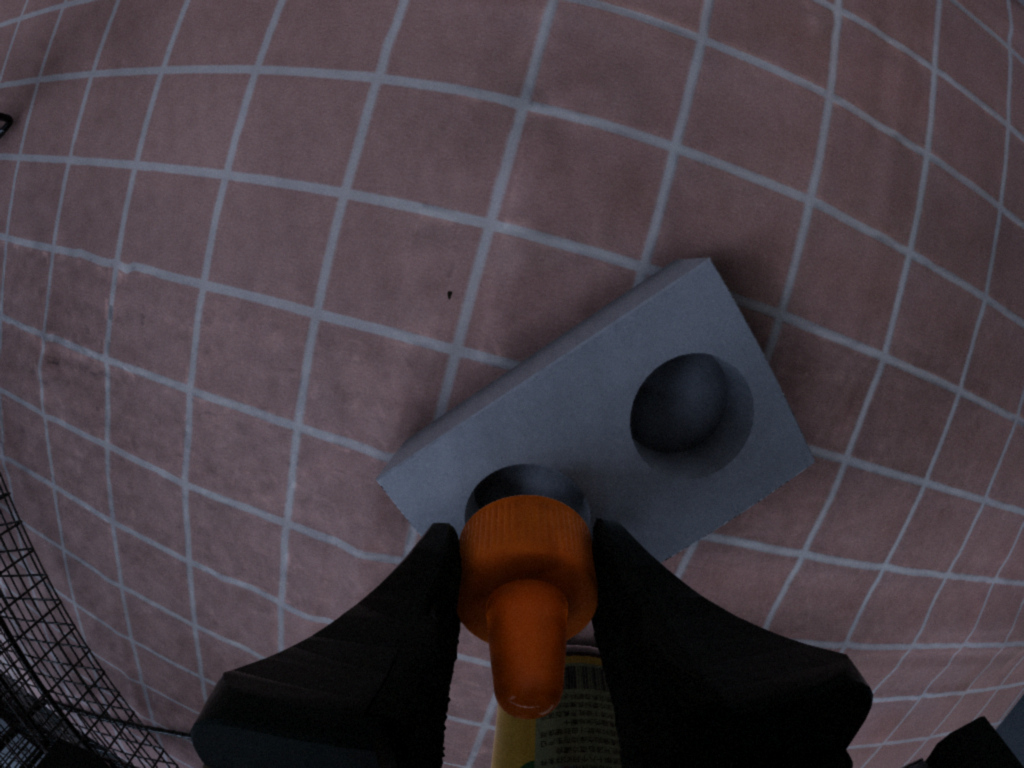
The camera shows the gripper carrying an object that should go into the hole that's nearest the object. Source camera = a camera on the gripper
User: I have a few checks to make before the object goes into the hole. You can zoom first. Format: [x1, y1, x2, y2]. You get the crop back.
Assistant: [340, 250, 800, 710]
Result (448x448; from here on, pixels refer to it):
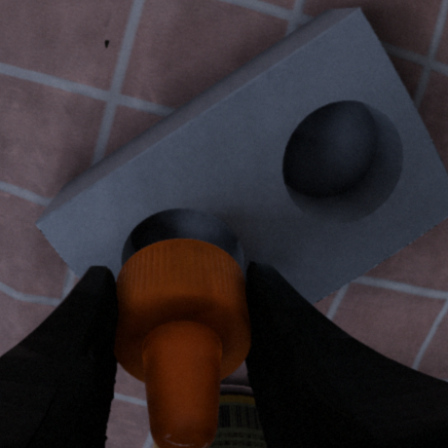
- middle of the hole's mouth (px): [182, 265]

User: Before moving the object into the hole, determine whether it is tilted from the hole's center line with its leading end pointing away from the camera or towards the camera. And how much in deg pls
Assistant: towards, 7°

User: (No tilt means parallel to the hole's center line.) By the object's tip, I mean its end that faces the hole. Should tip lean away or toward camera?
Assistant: away
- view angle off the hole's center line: 28°
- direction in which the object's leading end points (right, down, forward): [0.00, -0.34, 0.94]
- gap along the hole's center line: 14.0 mm
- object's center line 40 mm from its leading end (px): [185, 425]
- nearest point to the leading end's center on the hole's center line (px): [180, 291]
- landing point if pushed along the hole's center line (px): [182, 264]
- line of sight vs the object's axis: 39°
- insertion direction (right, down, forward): [0.06, -0.22, 0.97]

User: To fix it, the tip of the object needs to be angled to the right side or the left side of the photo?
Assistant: It needs to be angled to the right side.

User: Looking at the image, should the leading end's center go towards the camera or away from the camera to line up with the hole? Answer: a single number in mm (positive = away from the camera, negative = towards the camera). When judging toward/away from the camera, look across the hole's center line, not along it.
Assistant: +0.2
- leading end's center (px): [180, 291]
